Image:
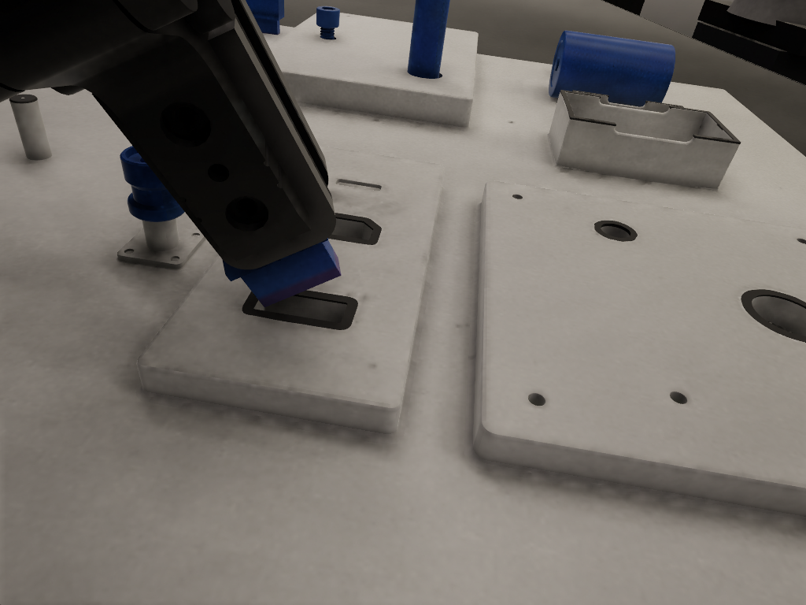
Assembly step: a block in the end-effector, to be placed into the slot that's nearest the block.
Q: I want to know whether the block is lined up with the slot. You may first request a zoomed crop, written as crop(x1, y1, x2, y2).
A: crop(210, 200, 410, 400)
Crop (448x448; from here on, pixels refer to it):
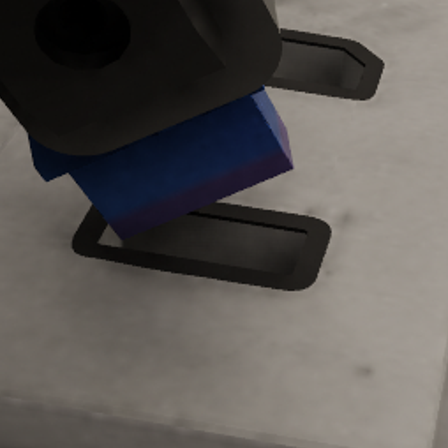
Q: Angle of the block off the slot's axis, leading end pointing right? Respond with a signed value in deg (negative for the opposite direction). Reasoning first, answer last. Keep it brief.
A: Leading end at (205, 184)
10 mm back along its center line: (155, 108)
If it were straight, that would be at (204, 95)
The difference has a component of 49.9 px left
At about 11.21 px/mm, that's 49.9 / 11.21 = 4.5 mm
Its rear end leans asin(4.5 / 10) = 27° that way, so its leading end points right
=> 27
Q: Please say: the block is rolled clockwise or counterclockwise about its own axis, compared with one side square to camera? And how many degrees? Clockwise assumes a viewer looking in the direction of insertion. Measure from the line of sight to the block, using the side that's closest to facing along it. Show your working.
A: Across its leading end, its midline runs from (121, 219) to (290, 148)
Square to the camera, that would run from (125, 235) to (284, 134)
So it's rolled about 17° clockwise
=> Clockwise, 17 degrees
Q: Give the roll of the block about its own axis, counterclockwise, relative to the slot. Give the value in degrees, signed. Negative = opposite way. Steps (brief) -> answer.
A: Across its leading end, its midline runs from (121, 219) to (290, 148)
Matched to the slot, that would run from (125, 200) to (289, 168)
So it's rolled about 18° counterclockwise
=> 18
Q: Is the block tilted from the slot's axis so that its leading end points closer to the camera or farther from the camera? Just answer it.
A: Farther
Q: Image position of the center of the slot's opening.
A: (203, 236)
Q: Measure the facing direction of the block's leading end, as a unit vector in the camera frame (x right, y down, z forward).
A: [0.34, 0.67, 0.66]
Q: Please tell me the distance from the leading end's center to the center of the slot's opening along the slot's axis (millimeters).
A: 6.1 mm
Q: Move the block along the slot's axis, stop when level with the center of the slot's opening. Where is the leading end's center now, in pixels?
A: (205, 234)
